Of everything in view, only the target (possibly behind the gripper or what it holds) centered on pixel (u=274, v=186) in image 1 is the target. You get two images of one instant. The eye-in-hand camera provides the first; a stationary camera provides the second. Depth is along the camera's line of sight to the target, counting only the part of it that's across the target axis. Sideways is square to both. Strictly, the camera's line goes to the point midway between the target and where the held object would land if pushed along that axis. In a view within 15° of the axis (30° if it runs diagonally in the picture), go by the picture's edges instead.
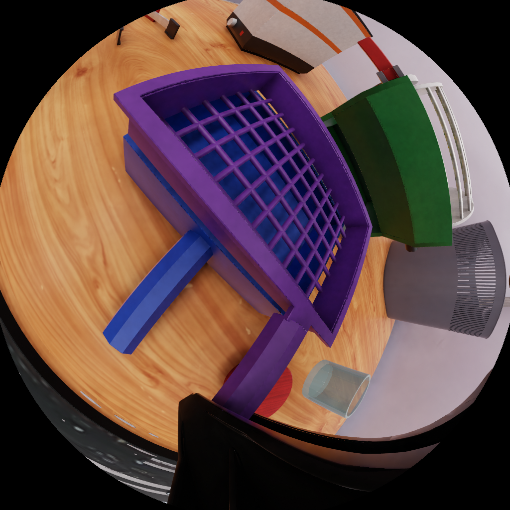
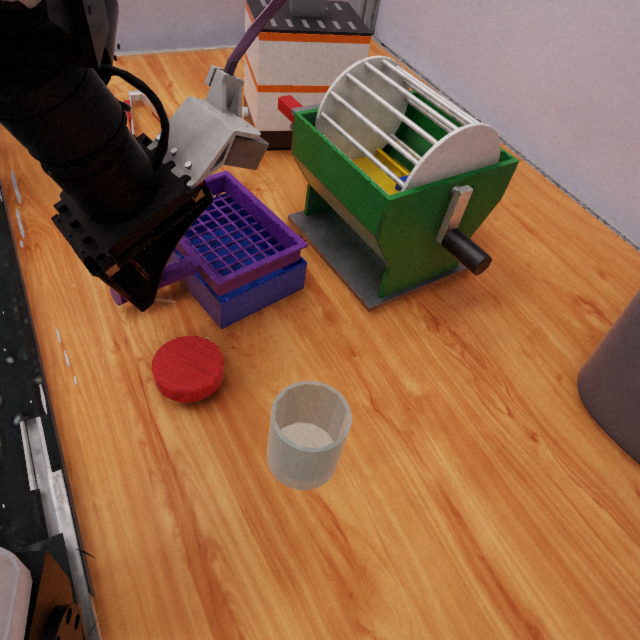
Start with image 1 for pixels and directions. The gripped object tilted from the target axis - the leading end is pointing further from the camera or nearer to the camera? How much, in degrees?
nearer, 1.3°
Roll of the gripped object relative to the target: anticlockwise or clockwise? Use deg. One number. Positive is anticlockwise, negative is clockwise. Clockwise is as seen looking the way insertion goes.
0.4
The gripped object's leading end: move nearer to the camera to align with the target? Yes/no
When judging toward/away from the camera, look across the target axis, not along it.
no
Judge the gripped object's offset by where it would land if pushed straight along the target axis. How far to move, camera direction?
4.9 mm away from the camera.
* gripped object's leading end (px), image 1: (282, 191)
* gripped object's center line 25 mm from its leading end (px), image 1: (320, 177)
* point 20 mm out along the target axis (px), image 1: (299, 175)
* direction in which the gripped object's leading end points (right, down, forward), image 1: [-0.59, 0.02, 0.80]
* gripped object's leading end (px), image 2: (222, 238)
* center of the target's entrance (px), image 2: (226, 241)
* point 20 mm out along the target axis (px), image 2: (225, 225)
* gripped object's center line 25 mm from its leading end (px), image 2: (222, 218)
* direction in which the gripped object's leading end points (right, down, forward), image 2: [-0.15, 0.65, 0.75]
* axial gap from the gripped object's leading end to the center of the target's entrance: 8.9 mm
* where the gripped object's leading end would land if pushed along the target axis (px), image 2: (222, 244)
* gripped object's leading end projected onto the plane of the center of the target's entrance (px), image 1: (272, 195)
